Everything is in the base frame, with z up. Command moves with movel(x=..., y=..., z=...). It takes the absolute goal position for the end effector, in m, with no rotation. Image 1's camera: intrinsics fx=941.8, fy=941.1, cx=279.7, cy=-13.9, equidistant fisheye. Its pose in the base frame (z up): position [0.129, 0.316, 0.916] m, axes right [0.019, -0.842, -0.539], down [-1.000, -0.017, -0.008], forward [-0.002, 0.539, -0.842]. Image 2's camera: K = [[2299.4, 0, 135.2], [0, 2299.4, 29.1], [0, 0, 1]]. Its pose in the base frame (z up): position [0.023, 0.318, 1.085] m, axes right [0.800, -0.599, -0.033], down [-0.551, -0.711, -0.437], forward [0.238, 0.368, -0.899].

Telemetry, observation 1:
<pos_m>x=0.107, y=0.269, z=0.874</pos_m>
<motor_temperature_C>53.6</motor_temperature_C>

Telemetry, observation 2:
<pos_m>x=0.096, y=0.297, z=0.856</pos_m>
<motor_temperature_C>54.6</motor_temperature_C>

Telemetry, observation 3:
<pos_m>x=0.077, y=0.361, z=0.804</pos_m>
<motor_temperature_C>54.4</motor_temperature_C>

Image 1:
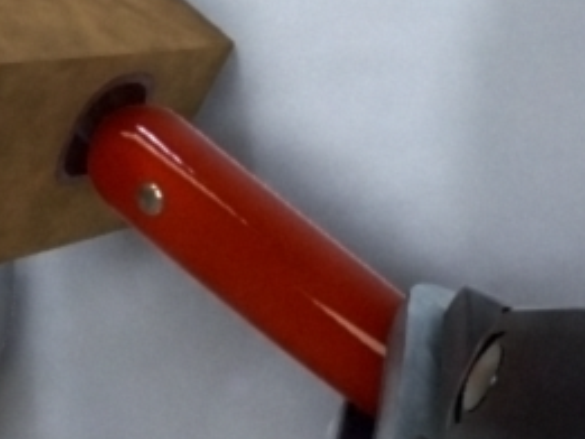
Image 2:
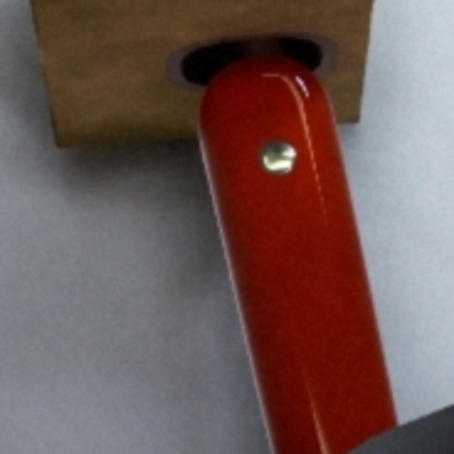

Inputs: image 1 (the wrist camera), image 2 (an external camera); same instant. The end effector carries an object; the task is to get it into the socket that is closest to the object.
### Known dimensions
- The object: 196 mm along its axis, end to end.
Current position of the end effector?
x=0.077, y=0.361, z=0.804

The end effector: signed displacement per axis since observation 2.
x=-0.019, y=0.064, z=-0.052

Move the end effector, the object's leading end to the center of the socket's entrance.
movel(x=0.077, y=0.361, z=0.804)
